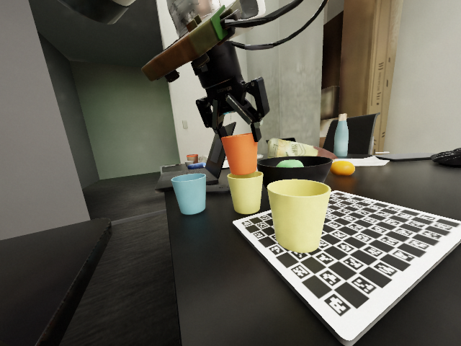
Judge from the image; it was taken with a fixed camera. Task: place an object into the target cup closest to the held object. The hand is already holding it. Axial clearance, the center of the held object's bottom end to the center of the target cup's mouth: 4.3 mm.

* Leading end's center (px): [243, 171]
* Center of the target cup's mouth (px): [244, 174]
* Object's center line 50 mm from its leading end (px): [240, 149]
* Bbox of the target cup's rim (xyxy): [228, 171, 261, 178]
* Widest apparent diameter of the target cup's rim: 34 px
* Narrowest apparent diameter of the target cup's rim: 7 px
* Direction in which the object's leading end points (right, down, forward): [0.14, 0.95, 0.26]
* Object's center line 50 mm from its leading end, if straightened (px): [242, 149]
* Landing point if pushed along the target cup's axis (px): [243, 173]
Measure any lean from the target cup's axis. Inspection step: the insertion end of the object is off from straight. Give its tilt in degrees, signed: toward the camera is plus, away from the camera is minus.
-4°
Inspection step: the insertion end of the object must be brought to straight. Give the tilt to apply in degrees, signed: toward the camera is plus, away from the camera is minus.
4°
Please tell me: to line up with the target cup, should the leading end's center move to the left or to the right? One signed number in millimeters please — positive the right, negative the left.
2
